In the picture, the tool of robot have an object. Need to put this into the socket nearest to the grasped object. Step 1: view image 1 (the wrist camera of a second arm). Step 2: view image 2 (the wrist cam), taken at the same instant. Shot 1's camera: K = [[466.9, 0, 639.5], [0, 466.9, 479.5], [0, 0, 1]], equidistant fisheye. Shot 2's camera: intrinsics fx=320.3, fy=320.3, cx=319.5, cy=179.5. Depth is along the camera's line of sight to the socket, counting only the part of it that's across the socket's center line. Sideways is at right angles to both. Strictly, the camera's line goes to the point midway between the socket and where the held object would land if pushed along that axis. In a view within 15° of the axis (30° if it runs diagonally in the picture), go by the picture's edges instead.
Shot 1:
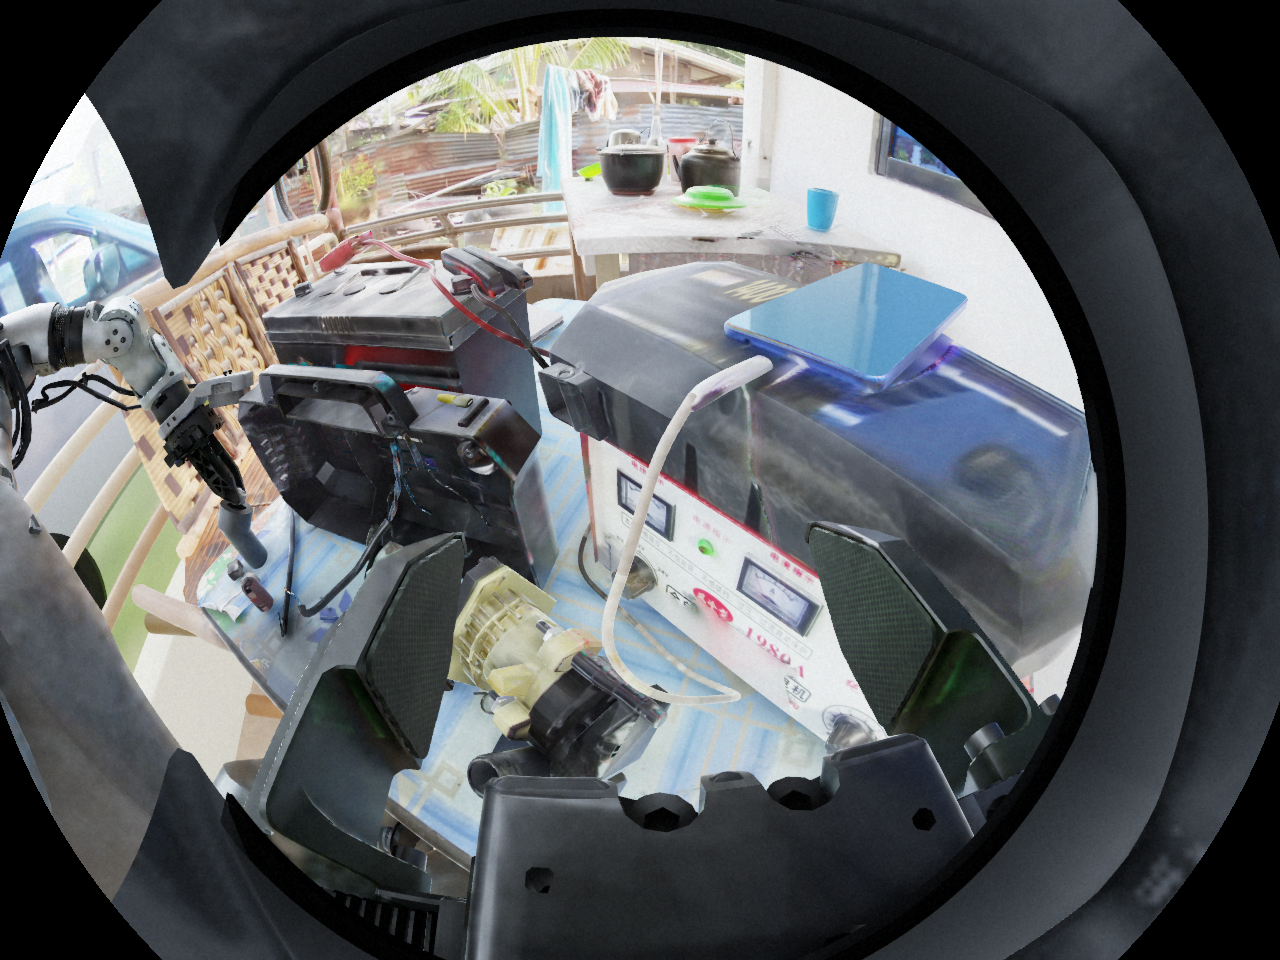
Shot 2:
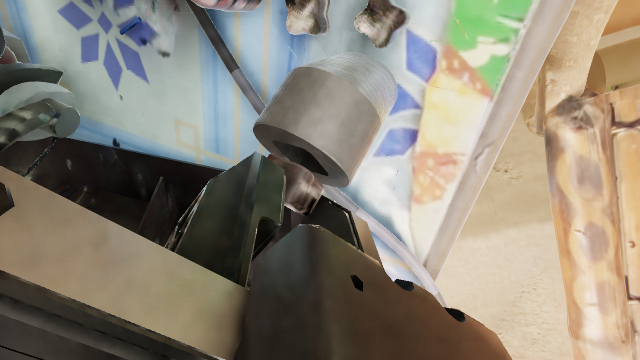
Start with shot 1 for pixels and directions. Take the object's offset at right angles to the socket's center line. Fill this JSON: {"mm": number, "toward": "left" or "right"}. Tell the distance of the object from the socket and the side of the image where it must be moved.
{"mm": 3, "toward": "right"}

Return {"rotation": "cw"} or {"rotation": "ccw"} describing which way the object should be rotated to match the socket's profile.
{"rotation": "ccw"}

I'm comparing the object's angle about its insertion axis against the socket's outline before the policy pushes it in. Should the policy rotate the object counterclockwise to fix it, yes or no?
Yes.

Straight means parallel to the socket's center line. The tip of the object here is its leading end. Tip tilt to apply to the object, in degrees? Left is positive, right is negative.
-4°

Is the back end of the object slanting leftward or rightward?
It slants rightward.

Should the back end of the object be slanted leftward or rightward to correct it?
It should be slanted leftward.
